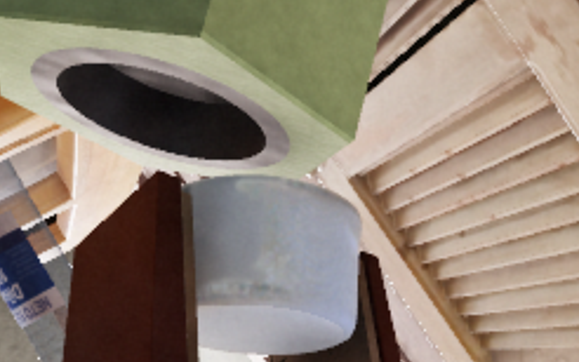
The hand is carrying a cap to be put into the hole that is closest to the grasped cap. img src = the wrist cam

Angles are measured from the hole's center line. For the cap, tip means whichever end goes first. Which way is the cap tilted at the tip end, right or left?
Left
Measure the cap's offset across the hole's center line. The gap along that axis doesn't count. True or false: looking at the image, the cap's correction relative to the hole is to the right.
False
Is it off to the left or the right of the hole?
right
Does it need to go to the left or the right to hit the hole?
left
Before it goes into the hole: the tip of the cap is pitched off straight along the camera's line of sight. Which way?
Away from the lens
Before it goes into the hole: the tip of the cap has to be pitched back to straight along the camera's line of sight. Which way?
Toward the lens
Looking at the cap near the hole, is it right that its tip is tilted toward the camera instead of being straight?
No
